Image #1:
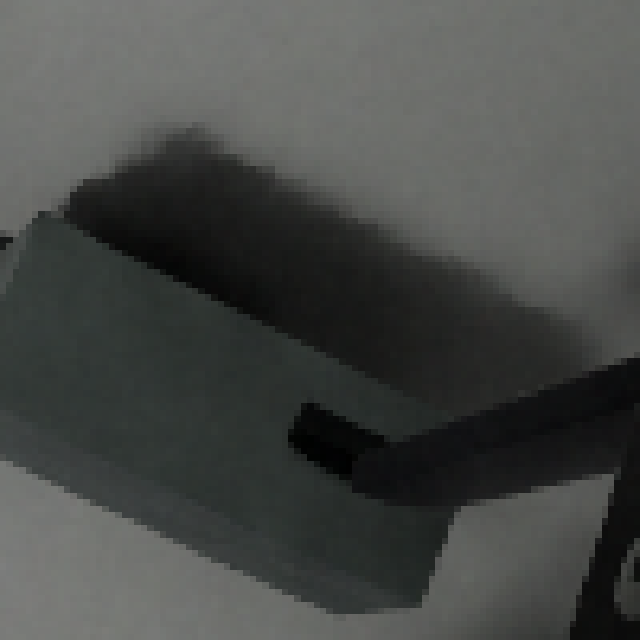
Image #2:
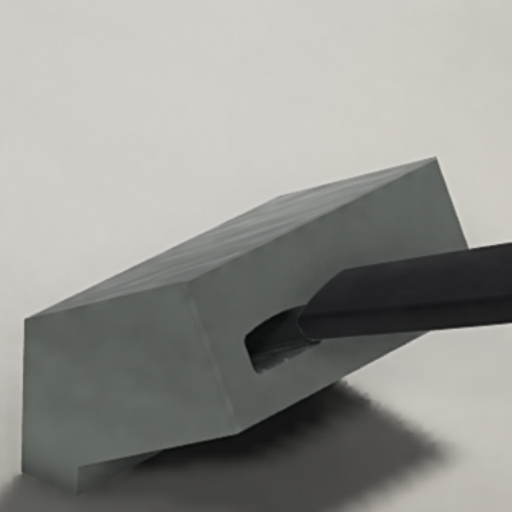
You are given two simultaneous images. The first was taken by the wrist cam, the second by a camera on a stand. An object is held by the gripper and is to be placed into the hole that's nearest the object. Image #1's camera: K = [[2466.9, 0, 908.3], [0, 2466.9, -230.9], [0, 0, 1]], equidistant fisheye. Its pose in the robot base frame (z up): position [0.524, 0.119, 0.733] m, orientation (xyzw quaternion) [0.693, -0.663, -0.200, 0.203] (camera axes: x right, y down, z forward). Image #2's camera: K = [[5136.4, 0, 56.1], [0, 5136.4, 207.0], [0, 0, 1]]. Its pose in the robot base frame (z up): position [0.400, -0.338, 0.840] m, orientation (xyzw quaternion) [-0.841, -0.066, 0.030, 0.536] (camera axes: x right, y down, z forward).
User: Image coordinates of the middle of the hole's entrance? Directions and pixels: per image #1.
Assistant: x=352, y=452

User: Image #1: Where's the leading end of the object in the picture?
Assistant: x=397, y=486

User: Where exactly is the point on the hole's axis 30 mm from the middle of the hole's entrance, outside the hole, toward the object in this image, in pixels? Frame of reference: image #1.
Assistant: x=467, y=416

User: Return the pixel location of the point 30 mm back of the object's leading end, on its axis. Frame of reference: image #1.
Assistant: x=553, y=444

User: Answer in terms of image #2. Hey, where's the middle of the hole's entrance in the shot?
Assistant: x=282, y=336

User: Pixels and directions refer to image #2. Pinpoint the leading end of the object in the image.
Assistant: x=318, y=304

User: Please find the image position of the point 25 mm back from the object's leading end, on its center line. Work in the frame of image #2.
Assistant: x=483, y=282

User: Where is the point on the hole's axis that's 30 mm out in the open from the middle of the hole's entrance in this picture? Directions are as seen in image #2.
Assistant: x=484, y=291

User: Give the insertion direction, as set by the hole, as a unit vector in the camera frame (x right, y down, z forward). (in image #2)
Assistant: [-0.67, 0.18, 0.72]

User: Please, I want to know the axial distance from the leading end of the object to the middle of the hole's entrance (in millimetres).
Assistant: 9.2 mm

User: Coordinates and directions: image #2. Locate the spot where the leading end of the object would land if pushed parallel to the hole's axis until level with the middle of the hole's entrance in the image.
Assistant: x=258, y=318

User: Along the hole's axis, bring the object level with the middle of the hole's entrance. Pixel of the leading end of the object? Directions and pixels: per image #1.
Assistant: x=365, y=494

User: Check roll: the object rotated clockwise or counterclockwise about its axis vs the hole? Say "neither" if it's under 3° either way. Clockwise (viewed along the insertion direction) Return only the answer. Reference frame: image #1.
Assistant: Counterclockwise

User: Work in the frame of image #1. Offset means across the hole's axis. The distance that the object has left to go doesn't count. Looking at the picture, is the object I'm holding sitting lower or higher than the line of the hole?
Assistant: lower

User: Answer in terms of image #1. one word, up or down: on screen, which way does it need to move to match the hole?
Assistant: up

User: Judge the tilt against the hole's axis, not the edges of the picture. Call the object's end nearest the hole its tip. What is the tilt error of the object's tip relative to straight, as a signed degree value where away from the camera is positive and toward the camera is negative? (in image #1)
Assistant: -5°

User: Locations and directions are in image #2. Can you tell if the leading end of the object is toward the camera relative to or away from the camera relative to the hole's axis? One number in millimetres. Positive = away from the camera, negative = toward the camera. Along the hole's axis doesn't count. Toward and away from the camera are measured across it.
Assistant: -3.0

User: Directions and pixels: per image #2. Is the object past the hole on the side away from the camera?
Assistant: No

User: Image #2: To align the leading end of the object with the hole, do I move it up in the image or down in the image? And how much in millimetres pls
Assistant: Down, 2.5 mm

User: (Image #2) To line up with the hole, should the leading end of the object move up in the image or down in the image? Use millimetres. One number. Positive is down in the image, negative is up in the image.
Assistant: 2.5

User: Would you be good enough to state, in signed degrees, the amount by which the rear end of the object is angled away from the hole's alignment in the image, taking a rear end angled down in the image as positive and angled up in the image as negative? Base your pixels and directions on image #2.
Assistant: +4°

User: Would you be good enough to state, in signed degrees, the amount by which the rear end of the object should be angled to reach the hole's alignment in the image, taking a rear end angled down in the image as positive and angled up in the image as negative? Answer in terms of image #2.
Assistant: -4°

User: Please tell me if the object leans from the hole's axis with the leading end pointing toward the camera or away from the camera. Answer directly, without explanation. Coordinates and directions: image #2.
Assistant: Away

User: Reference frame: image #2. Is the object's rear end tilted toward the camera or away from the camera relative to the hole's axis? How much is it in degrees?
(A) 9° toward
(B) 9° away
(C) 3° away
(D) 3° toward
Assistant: D
